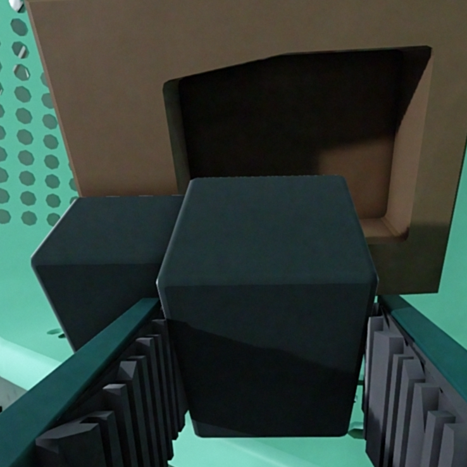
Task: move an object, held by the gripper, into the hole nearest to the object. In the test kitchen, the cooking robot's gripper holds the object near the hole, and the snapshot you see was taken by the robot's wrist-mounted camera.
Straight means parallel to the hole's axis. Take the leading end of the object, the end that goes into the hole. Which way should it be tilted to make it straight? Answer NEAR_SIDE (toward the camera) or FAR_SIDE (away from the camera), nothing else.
FAR_SIDE
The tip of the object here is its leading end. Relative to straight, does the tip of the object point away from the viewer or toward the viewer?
toward
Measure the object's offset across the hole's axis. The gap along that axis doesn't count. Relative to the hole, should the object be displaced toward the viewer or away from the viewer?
Toward the viewer
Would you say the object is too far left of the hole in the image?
Yes
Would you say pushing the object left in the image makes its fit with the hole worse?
Yes
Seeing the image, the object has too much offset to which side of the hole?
The left
